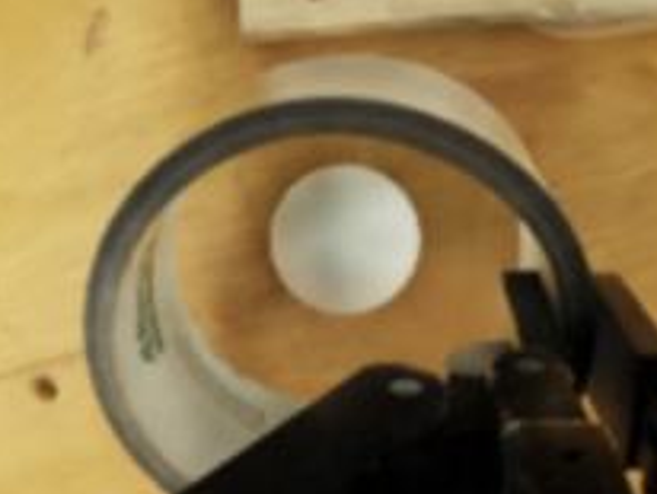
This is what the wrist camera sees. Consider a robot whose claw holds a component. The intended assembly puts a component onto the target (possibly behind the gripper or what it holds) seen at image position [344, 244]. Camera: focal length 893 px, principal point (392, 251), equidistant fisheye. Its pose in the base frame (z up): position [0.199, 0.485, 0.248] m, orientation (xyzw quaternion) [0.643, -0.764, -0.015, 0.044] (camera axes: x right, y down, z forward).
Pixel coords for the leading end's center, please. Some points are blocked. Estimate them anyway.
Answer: (343, 252)
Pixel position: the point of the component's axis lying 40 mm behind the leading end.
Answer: (331, 330)
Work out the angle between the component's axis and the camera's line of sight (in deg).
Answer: 20.8°
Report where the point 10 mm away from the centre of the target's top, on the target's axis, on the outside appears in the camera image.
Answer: (344, 247)
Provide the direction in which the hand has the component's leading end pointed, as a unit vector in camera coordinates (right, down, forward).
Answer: [0.00, -0.35, 0.94]
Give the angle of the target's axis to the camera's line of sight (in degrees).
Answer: 4.1°
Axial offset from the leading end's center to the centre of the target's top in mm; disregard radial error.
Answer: Hard to tell when looking along the axis: about 1 to 24 mm. A look from the side would settle it.
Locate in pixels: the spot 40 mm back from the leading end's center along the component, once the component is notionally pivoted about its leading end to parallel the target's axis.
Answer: (342, 271)
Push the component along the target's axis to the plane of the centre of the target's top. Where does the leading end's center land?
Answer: (344, 245)
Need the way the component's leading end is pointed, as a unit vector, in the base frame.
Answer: [0.26, -0.10, -0.96]
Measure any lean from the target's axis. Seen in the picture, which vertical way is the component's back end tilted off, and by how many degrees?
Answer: Down, 15.9°
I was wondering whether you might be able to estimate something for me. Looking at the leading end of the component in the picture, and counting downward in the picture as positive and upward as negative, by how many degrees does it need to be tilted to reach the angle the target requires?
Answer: +15.9°
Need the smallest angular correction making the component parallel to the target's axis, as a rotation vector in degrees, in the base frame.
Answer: [6, 15, 0]
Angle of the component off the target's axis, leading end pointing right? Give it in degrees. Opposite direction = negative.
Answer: +2.9
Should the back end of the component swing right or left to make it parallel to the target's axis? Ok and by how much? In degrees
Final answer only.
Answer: Right, 2.9°
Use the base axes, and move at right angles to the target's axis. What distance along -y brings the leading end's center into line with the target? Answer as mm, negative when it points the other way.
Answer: +0.2
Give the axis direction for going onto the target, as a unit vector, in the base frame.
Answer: [0.00, 0.00, -1.00]
